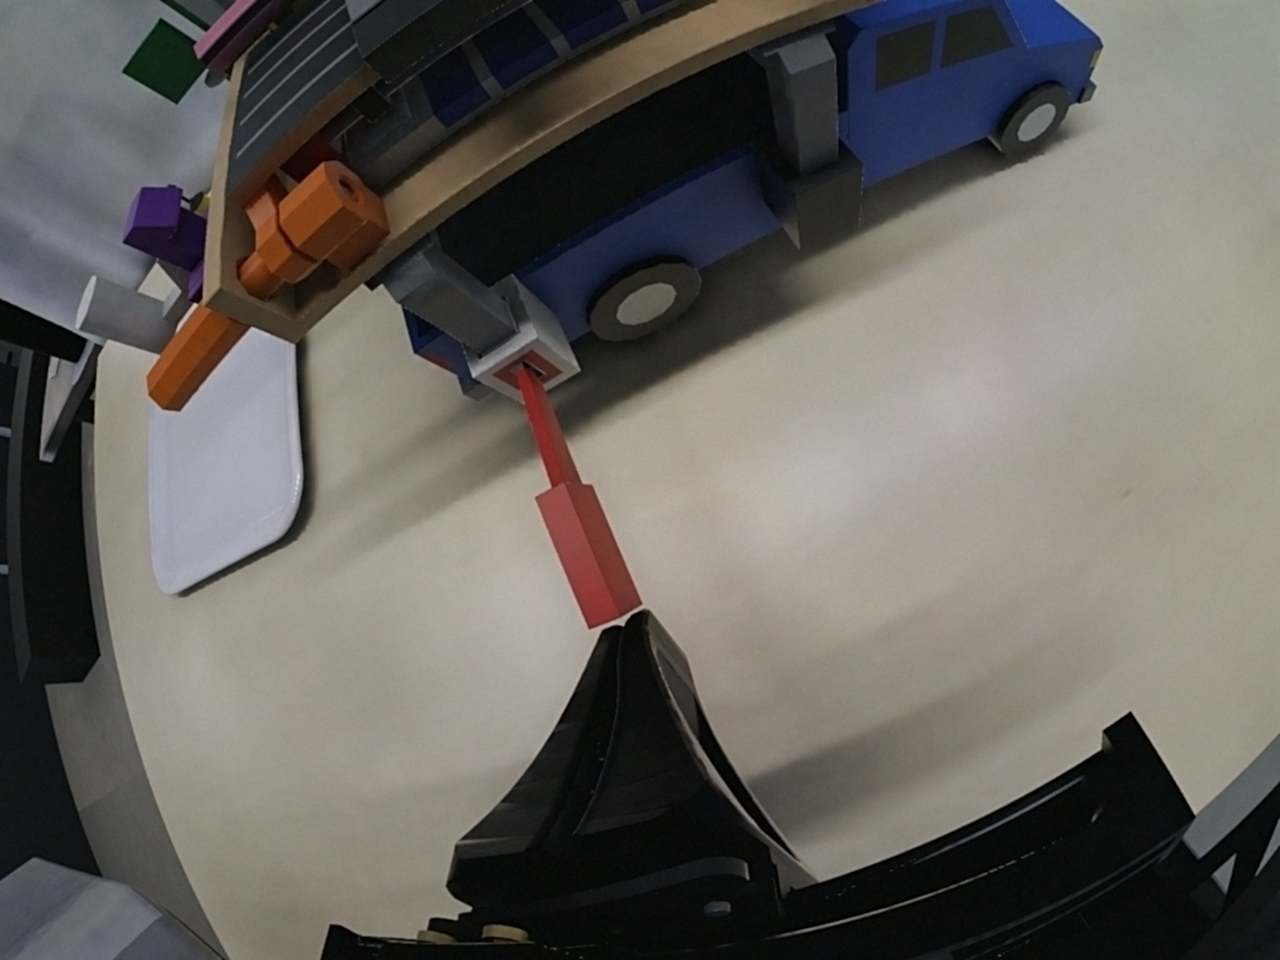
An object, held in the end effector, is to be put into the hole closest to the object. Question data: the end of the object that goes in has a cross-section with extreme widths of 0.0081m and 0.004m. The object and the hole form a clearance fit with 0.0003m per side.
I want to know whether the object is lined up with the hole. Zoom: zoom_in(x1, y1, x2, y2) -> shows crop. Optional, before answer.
zoom_in(430, 290, 610, 470)
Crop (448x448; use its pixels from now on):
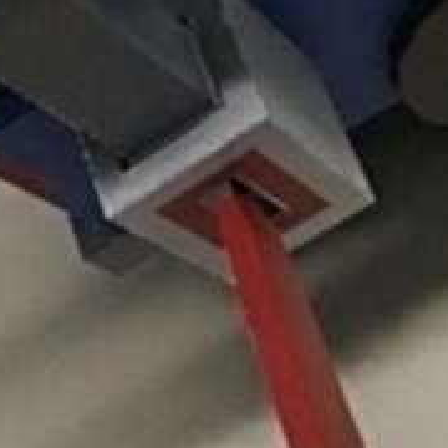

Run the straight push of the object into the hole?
No. Swing the object's tail end 5° towards the camera, pivoting on its leading end. Turn it 3° clockwise, as seen from its tail end. Move the object 0.8 mm right and 6.4 mm away from the camera. Then push it straight in.

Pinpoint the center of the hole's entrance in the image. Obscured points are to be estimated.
(246, 206)

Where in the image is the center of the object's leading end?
(236, 201)

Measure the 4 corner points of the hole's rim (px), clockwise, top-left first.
(200, 200), (236, 178), (289, 213), (255, 233)

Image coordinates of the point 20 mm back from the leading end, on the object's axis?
(297, 357)

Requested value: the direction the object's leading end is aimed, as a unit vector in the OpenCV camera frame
[-0.39, -0.91, 0.16]

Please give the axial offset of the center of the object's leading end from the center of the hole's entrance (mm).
2.4

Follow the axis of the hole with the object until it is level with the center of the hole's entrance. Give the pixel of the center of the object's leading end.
(230, 184)

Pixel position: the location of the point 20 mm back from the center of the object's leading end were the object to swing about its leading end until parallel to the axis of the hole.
(294, 352)
